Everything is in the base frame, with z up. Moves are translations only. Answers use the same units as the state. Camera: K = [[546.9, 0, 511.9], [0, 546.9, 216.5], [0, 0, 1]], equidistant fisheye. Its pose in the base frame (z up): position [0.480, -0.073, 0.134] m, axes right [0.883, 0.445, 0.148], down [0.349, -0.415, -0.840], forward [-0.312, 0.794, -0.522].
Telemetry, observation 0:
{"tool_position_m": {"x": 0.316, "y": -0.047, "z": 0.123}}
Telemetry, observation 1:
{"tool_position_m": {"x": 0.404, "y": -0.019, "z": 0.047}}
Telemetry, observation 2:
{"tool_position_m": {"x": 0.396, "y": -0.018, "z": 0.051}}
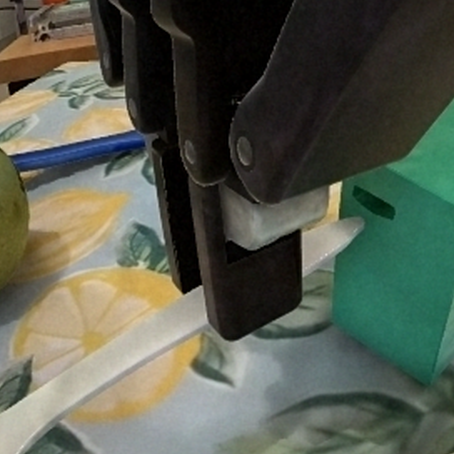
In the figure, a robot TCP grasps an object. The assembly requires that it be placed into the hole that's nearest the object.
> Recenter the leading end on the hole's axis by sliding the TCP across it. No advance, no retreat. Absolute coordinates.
{"x": 0.399, "y": -0.018, "z": 0.057}
